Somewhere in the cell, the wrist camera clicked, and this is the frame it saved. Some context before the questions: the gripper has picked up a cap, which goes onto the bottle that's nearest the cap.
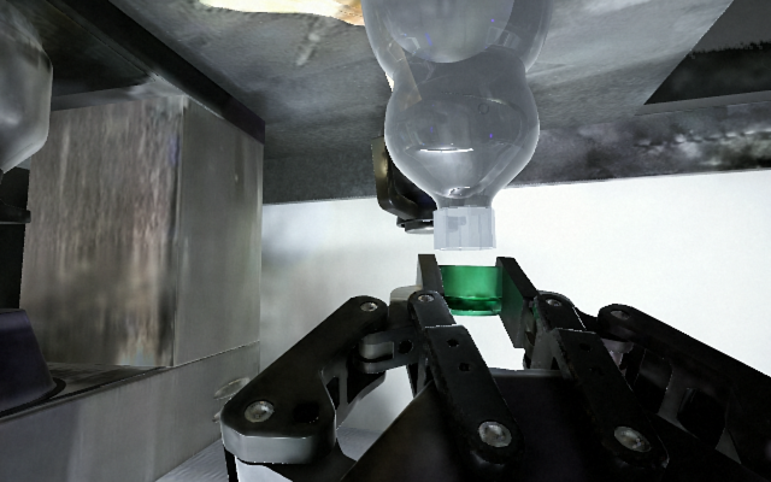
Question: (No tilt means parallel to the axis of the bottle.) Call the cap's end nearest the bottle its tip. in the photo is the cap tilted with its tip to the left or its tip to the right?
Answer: right

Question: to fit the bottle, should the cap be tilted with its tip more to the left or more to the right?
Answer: left
